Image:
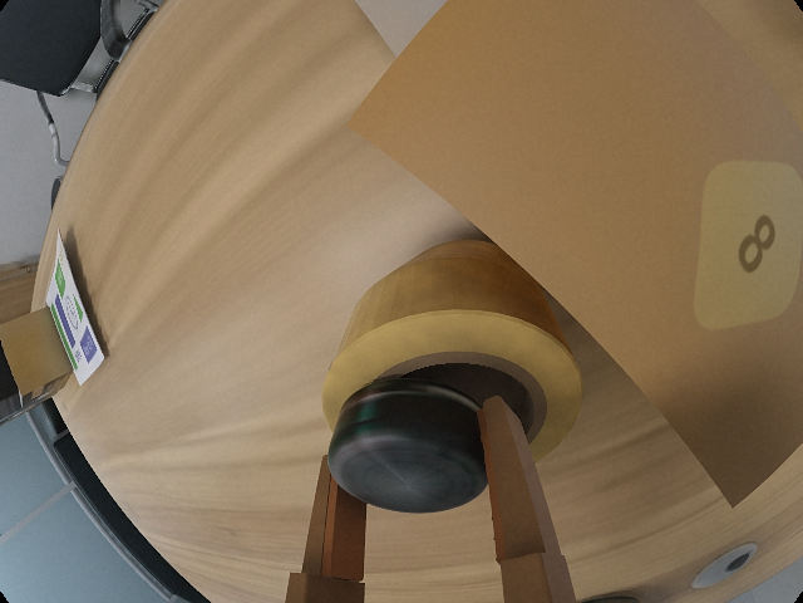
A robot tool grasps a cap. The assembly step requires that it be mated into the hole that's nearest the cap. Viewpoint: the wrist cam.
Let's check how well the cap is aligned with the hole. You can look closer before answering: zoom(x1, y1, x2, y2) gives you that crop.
zoom(130, 140, 580, 590)
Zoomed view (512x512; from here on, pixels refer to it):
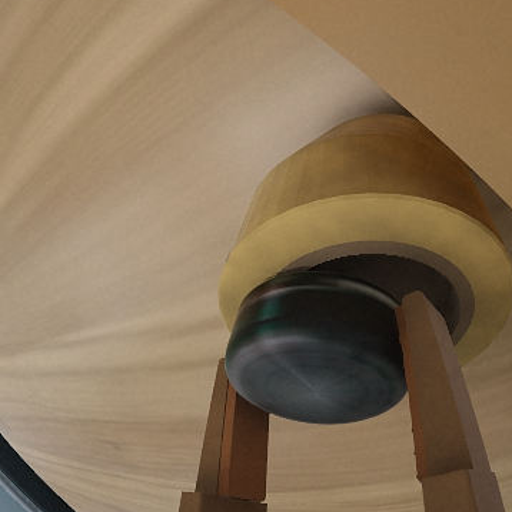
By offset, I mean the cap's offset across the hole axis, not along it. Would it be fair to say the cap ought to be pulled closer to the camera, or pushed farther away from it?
pulled
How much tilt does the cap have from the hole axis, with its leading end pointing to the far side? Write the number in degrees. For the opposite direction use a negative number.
+0.2
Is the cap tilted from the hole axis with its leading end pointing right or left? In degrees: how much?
0.9 degrees right
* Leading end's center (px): [323, 332]
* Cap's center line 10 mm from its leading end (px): [319, 366]
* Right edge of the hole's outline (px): [458, 321]
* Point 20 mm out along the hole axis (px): [368, 397]
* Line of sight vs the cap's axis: 52.5 degrees
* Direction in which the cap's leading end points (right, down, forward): [0.11, -0.50, 0.86]
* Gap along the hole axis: 1.7 mm
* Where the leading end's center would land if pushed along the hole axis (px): [323, 326]
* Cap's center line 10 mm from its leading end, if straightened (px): [320, 367]
